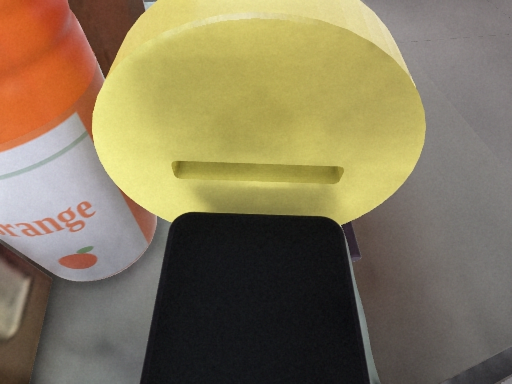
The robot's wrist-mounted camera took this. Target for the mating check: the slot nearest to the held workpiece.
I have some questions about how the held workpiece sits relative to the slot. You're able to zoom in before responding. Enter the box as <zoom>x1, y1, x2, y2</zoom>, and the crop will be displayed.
<zoom>120, 74, 430, 384</zoom>
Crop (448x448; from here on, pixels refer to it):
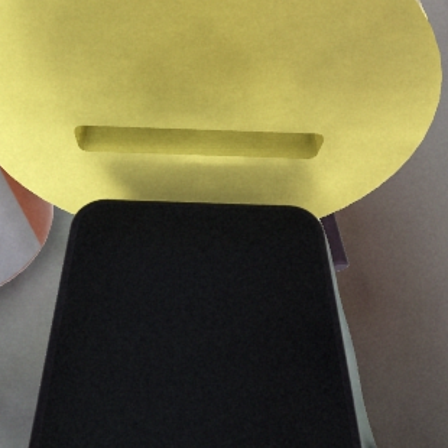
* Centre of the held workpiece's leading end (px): [198, 207]
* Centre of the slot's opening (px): [199, 142]
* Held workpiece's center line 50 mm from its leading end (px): [197, 376]
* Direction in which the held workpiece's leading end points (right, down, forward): [0.01, -0.82, 0.57]
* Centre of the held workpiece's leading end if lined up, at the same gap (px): [199, 192]
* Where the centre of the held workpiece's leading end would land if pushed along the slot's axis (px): [198, 158]
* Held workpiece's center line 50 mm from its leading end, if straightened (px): [197, 376]
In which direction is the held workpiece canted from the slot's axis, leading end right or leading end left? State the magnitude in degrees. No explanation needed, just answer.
0°
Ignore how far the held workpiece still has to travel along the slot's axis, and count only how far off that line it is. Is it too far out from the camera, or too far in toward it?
Too far out from the camera, 8.7 mm.
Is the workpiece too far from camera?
Yes
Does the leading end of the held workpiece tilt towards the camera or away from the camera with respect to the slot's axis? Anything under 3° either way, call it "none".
none
